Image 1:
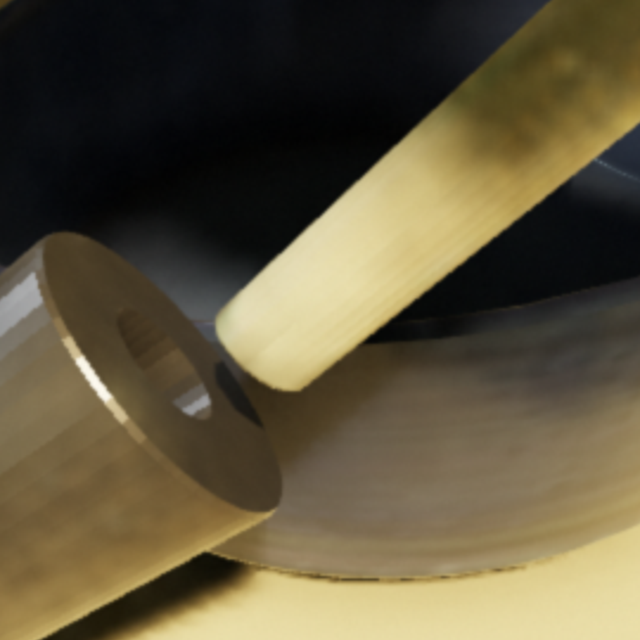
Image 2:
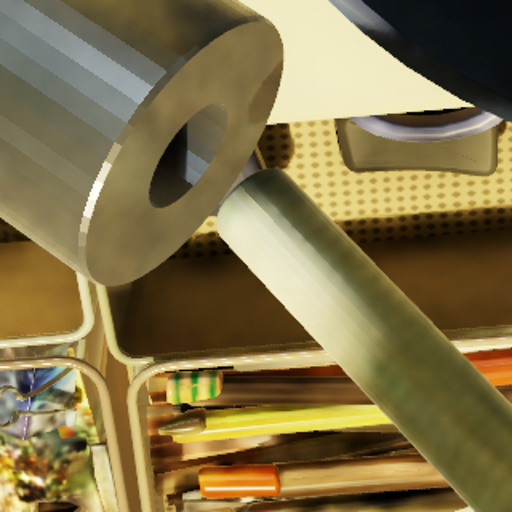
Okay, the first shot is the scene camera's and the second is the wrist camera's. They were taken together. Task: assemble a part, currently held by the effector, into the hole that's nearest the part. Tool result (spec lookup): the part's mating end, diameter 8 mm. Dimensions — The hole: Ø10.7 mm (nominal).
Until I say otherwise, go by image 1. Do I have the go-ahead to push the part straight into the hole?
Not yet. Tilt the part's tail end 7° down in the image and 13° farther from the camera, pivoting on its leading end. Shift the part 3 mm up in the image. Then slide it straight in.
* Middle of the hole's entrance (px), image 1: (164, 362)
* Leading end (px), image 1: (257, 351)
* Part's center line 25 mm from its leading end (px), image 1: (573, 79)
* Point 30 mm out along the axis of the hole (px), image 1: (568, 84)
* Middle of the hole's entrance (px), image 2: (189, 155)
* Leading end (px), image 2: (249, 200)
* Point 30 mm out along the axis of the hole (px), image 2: (472, 346)
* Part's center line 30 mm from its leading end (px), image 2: (476, 439)
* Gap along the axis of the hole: 6 mm
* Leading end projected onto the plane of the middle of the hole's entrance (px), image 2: (198, 165)
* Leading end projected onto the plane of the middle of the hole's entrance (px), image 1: (192, 394)
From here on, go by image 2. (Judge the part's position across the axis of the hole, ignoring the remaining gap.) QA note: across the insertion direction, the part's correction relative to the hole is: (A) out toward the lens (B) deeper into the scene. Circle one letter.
A
